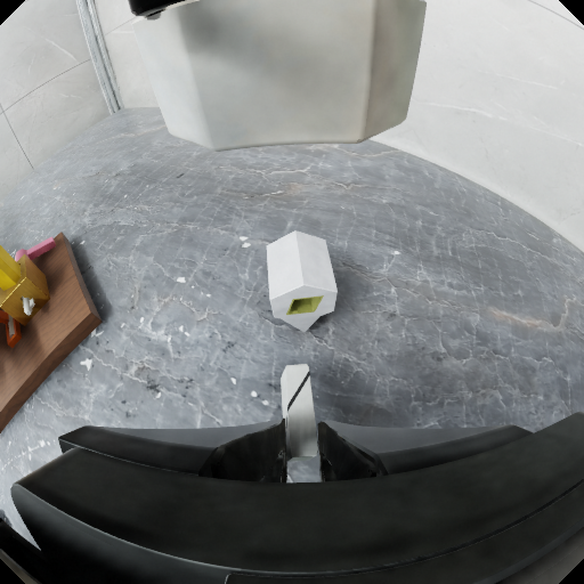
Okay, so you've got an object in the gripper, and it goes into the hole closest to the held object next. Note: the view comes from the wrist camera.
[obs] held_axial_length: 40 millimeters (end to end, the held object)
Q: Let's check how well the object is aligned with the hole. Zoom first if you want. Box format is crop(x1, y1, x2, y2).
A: crop(180, 210, 440, 470)
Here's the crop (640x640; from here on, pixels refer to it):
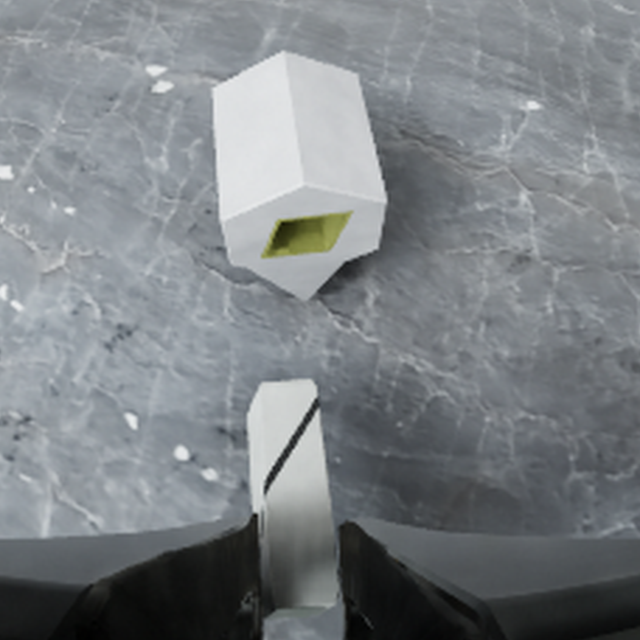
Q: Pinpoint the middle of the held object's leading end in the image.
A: x=280, y=392
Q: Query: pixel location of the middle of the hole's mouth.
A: x=305, y=236
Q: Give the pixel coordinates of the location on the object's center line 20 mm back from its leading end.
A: x=289, y=496
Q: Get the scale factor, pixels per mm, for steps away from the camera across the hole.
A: 2.6
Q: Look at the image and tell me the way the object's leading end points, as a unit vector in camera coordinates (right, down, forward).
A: [-0.07, -0.69, 0.72]
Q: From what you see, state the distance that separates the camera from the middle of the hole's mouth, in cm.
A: 12.7 cm
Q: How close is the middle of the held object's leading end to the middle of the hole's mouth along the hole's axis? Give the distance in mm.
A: 28.3 mm
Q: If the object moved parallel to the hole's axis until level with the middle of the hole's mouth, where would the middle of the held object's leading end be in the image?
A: x=265, y=254
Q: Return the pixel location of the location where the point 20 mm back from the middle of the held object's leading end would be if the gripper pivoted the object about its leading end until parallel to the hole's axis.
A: x=292, y=502
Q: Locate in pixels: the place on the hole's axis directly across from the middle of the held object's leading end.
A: x=324, y=378
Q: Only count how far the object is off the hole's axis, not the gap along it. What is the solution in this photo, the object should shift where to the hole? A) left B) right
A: B
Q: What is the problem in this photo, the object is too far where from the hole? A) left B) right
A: A
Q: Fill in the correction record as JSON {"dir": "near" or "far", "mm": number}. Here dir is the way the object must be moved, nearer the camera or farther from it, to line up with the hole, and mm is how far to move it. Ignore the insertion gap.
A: {"dir": "near", "mm": 5.2}
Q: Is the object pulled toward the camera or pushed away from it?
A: pushed
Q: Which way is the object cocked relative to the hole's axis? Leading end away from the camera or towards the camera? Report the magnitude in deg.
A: 13 deg away
